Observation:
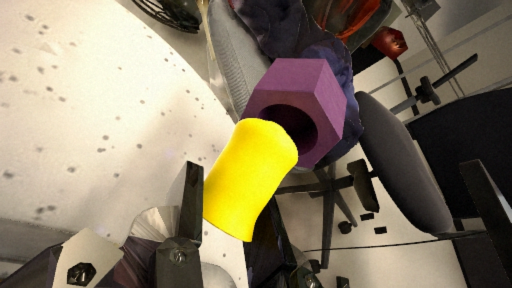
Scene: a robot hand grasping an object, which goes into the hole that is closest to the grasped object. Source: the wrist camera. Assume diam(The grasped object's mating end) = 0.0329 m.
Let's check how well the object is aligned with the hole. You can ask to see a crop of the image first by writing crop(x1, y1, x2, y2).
crop(120, 0, 390, 270)
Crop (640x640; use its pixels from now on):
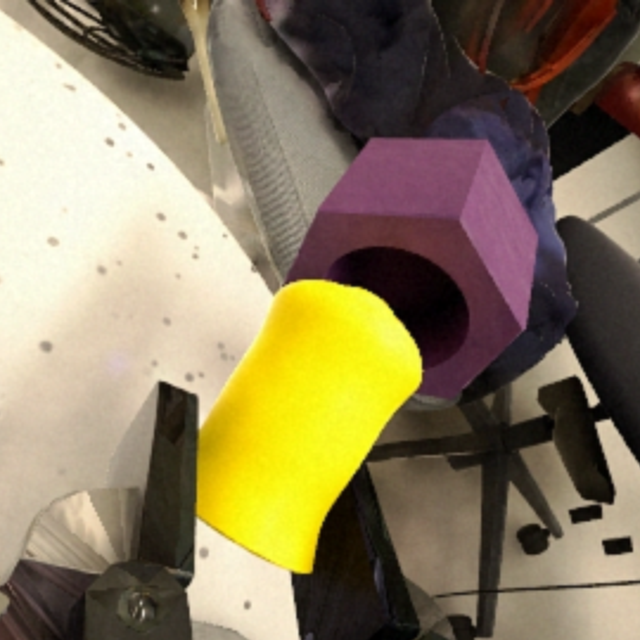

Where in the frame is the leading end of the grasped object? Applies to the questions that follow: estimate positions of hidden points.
[372, 299]

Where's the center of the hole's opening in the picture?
[390, 313]

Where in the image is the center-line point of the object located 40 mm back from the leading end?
[260, 473]

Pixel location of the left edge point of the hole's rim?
[320, 282]

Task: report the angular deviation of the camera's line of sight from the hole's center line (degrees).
40 degrees

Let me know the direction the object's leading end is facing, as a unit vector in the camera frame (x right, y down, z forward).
[0.53, -0.82, 0.19]

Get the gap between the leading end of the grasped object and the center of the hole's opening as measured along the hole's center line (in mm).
10.9 mm

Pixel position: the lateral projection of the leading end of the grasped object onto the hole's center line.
[377, 344]

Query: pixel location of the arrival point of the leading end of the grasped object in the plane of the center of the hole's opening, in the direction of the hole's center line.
[386, 269]

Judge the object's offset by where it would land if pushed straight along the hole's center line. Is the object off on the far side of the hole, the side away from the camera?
No

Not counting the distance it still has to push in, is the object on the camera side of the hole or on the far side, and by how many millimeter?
On the camera side, 10.8 mm.

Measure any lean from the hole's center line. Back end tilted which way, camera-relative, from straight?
Away from the camera.

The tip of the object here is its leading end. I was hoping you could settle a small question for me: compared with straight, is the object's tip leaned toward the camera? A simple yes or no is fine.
Yes

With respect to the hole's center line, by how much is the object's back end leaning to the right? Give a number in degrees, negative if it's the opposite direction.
-8

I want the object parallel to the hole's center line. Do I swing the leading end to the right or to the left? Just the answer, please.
left
